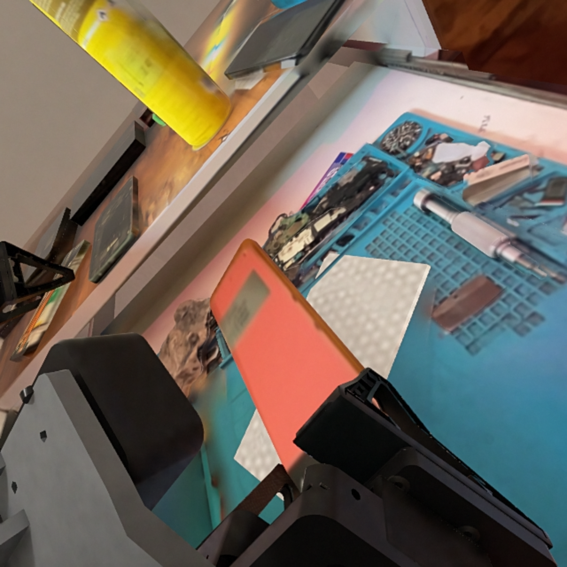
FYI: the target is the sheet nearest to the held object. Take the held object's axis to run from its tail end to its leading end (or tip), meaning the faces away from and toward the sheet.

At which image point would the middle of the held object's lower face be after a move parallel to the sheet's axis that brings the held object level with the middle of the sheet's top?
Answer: (327, 379)

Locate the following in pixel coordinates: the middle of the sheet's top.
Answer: (324, 364)

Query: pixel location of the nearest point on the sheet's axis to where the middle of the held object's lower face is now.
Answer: (277, 336)

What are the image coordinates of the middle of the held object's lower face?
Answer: (279, 352)

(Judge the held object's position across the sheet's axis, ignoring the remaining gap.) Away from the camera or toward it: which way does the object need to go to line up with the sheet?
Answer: away

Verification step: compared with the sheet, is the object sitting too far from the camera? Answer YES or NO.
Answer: NO

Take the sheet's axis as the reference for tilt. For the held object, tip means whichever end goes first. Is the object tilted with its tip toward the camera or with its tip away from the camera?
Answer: It's tilted 4.6° with its tip away from the camera.

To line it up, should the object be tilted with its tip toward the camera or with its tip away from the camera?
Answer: Tilt it 4.6° with its tip toward the camera.

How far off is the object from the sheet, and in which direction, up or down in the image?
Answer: 8.3 mm down

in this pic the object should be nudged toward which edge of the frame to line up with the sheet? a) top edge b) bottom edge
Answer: a

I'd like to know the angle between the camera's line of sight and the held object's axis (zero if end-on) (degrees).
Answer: 44.7°

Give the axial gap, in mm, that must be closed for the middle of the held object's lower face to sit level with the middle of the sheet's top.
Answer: 53.1 mm

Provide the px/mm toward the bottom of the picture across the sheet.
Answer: 1.4

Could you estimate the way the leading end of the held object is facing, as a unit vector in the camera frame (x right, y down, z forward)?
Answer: [0.69, 0.21, 0.69]

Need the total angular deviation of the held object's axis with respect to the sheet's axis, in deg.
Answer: 16.2°

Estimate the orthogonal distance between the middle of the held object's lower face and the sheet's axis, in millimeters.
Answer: 11.9 mm
